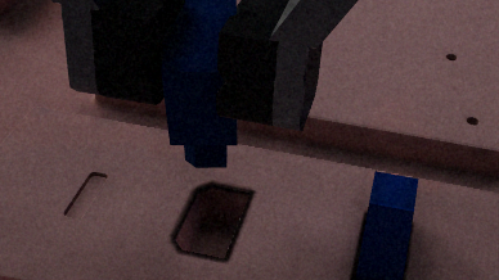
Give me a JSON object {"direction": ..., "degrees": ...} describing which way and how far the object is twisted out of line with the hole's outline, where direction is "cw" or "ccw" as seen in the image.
{"direction": "ccw", "degrees": 16}
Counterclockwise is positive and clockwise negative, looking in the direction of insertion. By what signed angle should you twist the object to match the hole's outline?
-16°
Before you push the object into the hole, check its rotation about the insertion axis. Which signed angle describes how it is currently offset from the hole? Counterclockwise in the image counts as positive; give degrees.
+16°
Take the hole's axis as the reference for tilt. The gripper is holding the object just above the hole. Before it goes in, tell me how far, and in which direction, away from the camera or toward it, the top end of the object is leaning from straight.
5 degrees, toward the camera
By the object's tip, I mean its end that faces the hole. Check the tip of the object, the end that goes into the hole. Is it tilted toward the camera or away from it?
Away from it
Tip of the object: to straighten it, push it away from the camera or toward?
Toward
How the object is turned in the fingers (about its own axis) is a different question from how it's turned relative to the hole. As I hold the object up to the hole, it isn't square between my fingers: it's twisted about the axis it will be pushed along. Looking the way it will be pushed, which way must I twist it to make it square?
Clockwise
